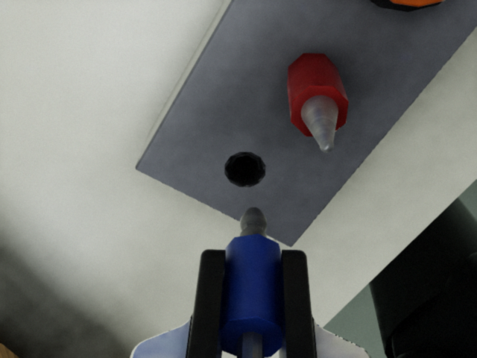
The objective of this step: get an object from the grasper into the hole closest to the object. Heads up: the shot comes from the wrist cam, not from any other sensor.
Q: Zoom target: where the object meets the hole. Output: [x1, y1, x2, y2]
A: [130, 100, 370, 340]
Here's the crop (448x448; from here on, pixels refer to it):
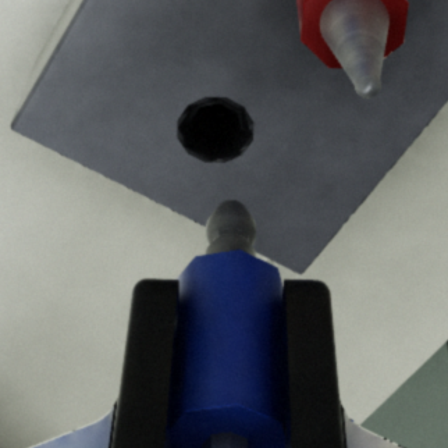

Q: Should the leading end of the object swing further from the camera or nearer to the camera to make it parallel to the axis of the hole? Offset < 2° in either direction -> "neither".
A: further

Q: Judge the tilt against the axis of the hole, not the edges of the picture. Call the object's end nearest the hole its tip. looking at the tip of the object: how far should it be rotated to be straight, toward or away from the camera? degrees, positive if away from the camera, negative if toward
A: +5.9°

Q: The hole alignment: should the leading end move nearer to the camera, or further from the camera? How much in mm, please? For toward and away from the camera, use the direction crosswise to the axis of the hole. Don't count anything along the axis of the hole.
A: further, 6 mm

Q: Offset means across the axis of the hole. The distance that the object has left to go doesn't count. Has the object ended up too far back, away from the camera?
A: No

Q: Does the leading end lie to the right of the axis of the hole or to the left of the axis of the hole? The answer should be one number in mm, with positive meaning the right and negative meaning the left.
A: +3

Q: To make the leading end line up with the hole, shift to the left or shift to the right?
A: left

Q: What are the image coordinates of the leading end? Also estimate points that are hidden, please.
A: (231, 210)

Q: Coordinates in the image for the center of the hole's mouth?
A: (215, 130)

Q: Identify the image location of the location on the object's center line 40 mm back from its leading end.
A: (227, 409)

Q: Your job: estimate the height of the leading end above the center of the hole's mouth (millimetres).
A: 35 mm

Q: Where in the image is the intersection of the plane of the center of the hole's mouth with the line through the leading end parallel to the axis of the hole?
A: (233, 105)

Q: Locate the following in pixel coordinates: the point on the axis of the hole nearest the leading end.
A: (210, 237)

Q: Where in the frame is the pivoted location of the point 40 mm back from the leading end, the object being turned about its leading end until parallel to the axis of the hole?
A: (228, 387)
